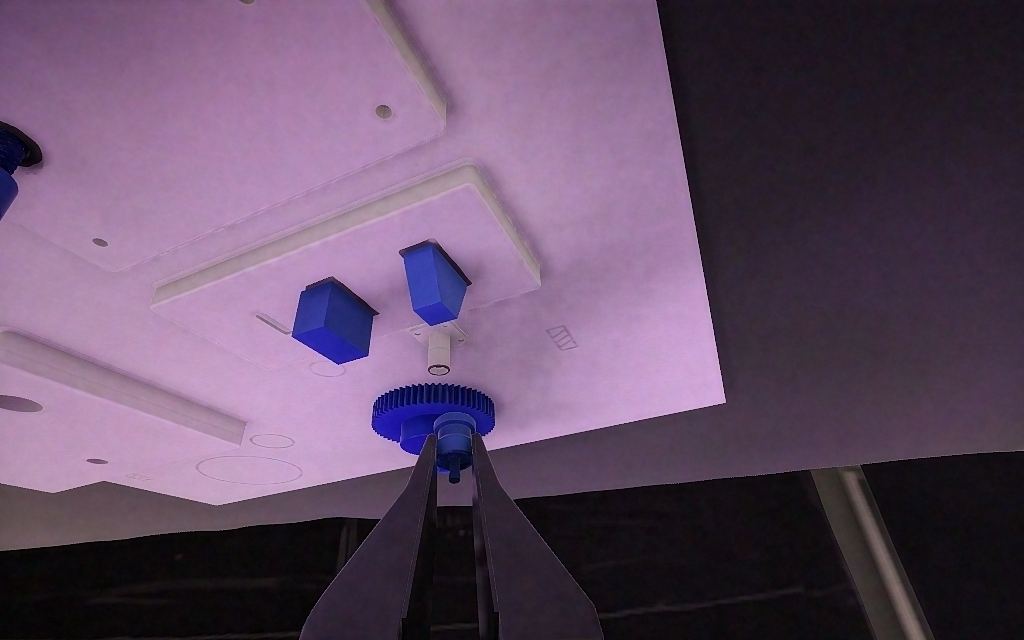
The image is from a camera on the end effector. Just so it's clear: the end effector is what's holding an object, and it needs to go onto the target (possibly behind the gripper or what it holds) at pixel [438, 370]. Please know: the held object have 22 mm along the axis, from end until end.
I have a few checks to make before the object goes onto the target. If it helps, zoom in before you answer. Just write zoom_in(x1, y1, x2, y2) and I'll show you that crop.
zoom_in(350, 320, 560, 530)
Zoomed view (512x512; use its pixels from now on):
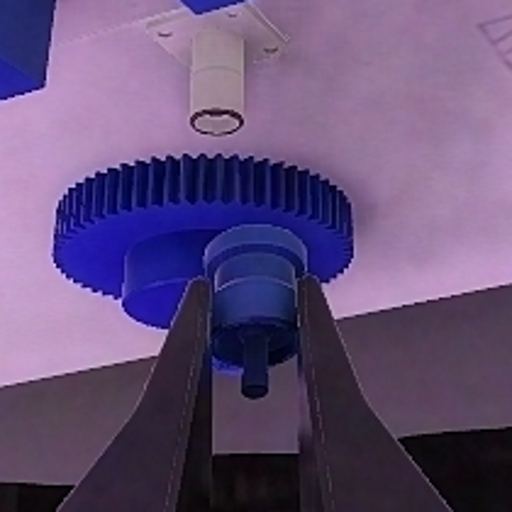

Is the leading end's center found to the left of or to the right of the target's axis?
Right

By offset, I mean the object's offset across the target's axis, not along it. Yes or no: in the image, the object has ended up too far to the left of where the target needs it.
No

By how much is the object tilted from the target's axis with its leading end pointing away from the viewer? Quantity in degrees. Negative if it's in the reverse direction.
+13

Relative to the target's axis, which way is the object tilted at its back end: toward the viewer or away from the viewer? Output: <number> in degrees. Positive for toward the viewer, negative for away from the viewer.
+13
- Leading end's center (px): x=255, y=252
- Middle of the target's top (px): x=216, y=124
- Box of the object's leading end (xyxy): [204, 222, 306, 280]
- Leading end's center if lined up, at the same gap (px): x=214, y=254
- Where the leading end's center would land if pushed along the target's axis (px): x=255, y=122
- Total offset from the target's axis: 6 mm
